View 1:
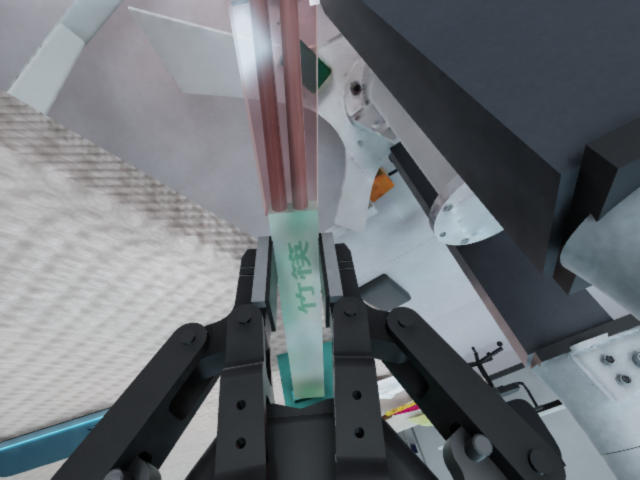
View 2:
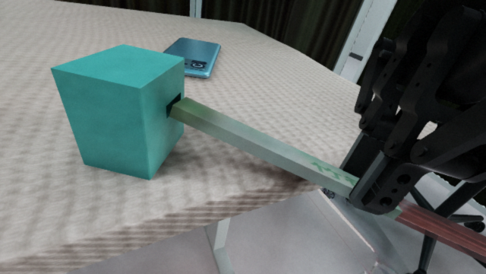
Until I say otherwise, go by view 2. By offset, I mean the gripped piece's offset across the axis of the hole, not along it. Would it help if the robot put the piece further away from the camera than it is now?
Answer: Yes

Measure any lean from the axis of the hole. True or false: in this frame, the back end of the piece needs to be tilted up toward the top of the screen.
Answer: True

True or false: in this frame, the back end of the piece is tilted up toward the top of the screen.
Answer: False

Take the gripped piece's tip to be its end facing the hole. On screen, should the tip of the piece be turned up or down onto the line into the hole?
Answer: down

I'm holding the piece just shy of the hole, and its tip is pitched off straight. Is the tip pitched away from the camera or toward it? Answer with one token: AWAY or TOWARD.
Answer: TOWARD

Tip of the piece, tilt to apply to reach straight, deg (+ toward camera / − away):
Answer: -5.1°
